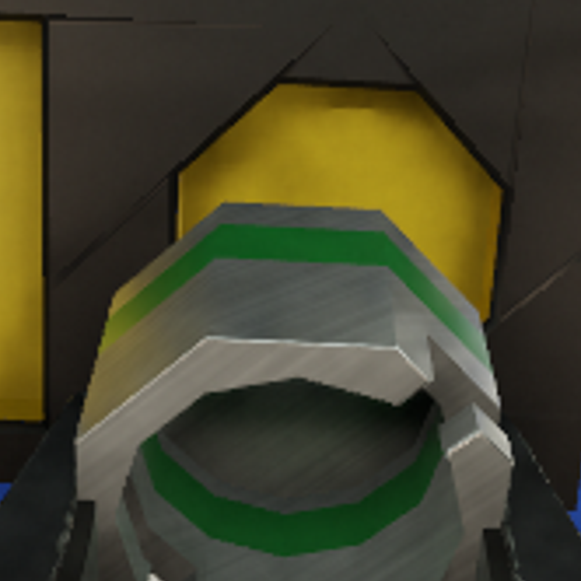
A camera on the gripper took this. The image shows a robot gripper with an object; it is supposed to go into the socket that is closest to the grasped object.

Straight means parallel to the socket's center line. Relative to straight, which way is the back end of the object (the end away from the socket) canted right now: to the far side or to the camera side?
Far side
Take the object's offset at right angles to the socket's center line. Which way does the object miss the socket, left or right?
left
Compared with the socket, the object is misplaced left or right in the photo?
Left
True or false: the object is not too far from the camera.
False
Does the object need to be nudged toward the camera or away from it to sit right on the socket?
Toward it
